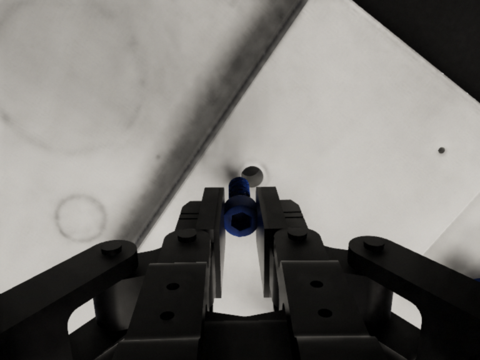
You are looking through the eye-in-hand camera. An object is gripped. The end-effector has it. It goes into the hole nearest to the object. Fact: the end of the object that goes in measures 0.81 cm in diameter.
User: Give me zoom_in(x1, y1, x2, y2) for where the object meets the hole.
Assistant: zoom_in(180, 150, 280, 250)
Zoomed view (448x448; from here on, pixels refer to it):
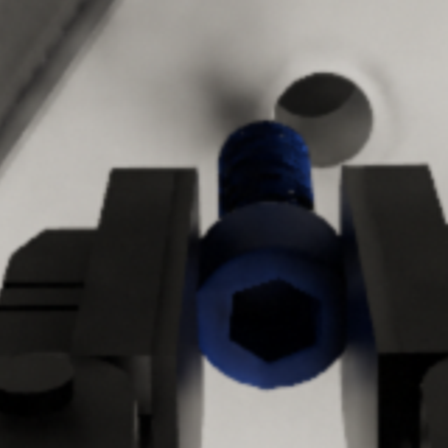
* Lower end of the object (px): (263, 159)
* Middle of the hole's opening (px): (322, 120)
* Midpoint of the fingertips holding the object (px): (272, 316)
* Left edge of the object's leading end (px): (218, 166)
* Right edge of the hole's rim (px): (371, 111)
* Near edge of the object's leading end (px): (255, 118)
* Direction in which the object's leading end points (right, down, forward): [-0.03, -0.43, 0.90]
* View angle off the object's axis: 26°
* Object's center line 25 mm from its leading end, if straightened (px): (278, 268)
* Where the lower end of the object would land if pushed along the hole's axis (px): (261, 143)
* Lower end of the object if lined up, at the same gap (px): (326, 135)

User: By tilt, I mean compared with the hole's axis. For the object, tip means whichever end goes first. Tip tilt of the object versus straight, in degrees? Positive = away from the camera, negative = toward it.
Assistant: -6°

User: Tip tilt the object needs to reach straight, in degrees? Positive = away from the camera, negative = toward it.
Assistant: +6°

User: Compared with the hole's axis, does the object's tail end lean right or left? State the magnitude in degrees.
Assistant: Left, 2°

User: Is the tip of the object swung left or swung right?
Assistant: It's swung right.

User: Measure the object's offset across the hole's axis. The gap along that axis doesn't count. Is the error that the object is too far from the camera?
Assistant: Yes

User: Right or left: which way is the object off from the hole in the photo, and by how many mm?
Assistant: Left, 6 mm

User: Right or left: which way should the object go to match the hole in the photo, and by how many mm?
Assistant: Right, 6 mm
